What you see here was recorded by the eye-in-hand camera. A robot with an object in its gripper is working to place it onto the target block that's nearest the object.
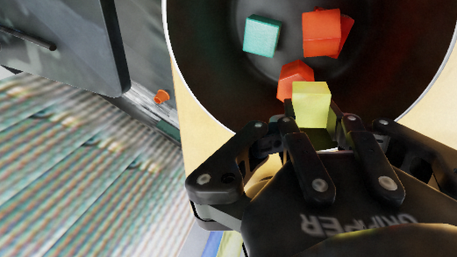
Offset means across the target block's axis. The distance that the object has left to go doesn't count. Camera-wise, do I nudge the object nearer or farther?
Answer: farther
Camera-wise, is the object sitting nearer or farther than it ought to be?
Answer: nearer
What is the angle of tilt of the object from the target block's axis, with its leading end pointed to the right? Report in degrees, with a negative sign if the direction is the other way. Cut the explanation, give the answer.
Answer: -3
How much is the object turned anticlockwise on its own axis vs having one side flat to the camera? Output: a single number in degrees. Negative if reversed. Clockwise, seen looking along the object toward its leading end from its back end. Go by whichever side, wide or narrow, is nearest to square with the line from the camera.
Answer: -12
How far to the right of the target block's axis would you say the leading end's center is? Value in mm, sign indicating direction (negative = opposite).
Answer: +12.8
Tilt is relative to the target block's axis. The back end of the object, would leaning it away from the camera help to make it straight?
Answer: Yes
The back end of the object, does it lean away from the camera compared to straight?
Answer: No
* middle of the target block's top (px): (295, 91)
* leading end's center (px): (307, 97)
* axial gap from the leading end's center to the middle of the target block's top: 12.9 mm
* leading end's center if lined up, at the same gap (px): (294, 98)
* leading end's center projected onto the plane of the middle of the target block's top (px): (307, 90)
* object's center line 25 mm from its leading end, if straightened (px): (308, 112)
